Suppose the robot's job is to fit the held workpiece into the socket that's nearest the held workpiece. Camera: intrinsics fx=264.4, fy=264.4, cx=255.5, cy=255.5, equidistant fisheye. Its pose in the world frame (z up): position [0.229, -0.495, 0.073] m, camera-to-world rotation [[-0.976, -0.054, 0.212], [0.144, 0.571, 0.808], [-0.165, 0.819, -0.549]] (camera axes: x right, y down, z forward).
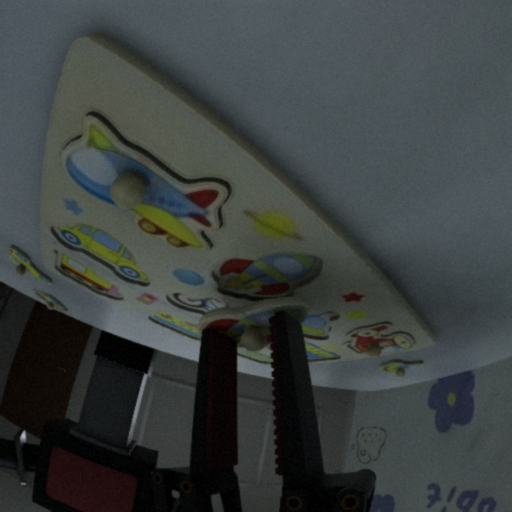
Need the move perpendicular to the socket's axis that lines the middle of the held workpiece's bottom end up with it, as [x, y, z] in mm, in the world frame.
[-5.1, -11.4, 0.0]
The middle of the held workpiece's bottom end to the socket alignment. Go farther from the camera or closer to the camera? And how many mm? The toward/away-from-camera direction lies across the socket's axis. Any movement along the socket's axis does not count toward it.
Closer, 12 mm
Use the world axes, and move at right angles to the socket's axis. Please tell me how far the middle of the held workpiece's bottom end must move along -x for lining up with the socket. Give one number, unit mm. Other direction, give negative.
5
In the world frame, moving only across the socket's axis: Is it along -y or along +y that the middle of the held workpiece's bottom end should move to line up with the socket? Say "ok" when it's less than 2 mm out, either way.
-y
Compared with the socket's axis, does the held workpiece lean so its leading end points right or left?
Left
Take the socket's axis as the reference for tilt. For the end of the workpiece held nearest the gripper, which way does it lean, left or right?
right
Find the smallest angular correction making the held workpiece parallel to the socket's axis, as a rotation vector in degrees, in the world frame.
[-4, 10, 0]
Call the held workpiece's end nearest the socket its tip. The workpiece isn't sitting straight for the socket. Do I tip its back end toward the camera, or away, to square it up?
Away
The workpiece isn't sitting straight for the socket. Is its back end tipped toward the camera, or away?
Toward
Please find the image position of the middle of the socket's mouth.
(262, 280)
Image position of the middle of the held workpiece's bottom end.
(250, 322)
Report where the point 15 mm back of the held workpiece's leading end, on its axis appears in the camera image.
(249, 349)
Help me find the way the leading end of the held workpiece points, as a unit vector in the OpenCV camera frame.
[0.00, -0.78, 0.63]
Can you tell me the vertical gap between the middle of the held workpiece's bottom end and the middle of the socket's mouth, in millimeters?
20 mm
